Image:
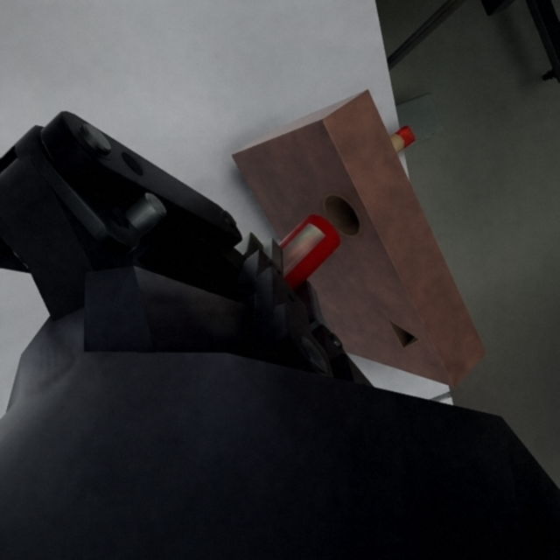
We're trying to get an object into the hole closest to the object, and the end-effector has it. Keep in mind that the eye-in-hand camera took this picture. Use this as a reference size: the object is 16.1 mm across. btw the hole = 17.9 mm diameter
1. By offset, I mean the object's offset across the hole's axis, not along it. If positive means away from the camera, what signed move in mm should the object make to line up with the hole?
+2.2 mm
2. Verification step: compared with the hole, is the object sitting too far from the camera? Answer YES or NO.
NO
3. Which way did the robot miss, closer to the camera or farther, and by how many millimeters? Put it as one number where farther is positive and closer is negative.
-2.2 mm
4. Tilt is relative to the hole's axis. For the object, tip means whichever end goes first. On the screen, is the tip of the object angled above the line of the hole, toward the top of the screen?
Yes
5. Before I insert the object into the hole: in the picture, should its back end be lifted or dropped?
Lifted
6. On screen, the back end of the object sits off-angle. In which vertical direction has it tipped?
Down
